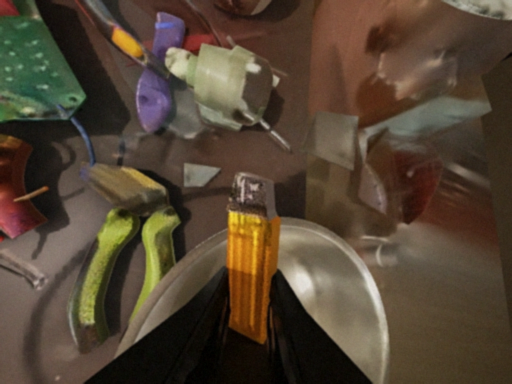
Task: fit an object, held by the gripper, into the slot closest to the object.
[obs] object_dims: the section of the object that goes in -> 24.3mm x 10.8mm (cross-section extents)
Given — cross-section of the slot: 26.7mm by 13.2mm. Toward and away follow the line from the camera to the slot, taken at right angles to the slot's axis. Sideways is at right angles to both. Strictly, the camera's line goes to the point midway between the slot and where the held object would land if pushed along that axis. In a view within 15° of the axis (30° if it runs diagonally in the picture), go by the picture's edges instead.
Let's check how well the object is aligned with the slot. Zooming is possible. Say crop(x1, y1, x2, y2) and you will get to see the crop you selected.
crop(170, 160, 390, 380)
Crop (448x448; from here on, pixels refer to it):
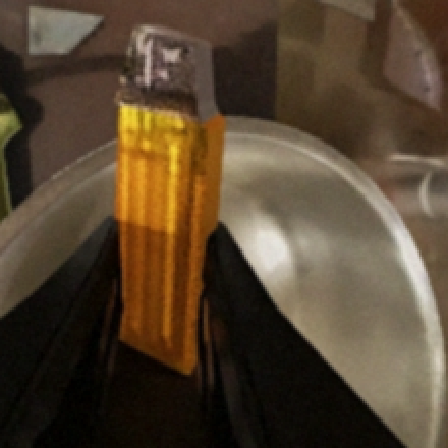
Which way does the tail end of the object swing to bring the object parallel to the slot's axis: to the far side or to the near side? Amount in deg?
1° to the near side
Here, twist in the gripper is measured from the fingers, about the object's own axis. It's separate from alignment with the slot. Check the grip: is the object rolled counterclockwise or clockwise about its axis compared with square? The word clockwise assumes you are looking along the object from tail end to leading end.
Clockwise
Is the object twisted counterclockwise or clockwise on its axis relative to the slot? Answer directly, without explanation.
Clockwise
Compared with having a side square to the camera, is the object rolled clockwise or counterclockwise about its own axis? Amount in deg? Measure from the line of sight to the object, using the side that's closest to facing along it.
25° clockwise
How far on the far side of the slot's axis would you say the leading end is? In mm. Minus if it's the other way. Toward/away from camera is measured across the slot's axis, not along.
-2
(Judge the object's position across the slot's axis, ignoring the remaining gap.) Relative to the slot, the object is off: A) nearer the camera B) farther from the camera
A
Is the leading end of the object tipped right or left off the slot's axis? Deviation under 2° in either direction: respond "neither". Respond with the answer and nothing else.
Right
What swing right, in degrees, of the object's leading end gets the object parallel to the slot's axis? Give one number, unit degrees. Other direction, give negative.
-14
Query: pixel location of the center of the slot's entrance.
[165, 349]
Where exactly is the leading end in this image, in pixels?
[157, 340]
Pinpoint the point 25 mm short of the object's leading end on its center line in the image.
[165, 255]
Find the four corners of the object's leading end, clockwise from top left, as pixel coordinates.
[133, 306], [203, 344], [186, 381], [110, 335]
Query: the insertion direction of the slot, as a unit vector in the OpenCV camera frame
[-0.31, 0.92, 0.25]
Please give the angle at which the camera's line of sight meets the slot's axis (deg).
39
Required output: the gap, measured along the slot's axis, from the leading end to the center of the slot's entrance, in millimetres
3
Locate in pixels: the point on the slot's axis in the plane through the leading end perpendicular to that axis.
[169, 341]
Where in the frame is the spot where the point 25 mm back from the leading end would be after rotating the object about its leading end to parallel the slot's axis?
[187, 267]
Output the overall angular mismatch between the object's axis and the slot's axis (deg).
14
